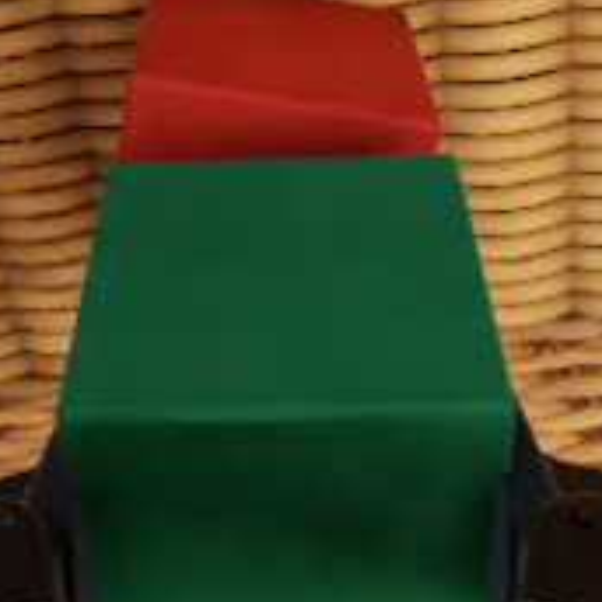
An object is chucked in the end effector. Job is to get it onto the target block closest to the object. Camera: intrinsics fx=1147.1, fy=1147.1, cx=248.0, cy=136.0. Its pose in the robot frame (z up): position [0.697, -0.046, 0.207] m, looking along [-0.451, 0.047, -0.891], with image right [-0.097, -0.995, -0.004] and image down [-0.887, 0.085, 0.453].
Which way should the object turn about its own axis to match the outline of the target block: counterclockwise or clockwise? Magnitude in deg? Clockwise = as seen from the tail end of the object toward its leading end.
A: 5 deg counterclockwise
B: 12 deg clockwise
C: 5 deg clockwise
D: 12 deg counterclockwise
B
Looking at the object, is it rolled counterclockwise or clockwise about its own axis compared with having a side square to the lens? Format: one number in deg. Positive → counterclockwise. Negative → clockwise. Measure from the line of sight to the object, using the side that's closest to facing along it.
1
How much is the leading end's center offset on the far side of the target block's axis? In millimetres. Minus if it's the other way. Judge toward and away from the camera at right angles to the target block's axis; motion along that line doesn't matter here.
2.4
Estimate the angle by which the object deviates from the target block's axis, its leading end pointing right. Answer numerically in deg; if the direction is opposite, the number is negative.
1
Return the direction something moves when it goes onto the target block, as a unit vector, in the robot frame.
[0.00, 0.00, -1.00]
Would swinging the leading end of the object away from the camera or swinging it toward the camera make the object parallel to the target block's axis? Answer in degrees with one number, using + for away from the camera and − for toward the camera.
6
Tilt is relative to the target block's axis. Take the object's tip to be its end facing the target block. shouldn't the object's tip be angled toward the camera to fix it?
no
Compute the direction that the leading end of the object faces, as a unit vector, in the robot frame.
[0.10, -0.03, -0.99]
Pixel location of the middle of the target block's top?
(261, 235)
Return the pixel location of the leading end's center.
(286, 285)
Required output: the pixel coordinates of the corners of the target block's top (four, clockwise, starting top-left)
(126, 74), (446, 122), (378, 375), (93, 337)
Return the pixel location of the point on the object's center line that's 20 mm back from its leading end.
(287, 378)
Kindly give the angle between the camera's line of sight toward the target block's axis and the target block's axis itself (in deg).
32
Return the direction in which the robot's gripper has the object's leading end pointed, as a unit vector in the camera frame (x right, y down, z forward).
[0.02, -0.54, 0.84]
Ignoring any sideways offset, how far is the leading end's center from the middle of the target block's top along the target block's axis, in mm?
11.0 mm
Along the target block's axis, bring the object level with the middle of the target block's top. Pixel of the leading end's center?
(284, 247)
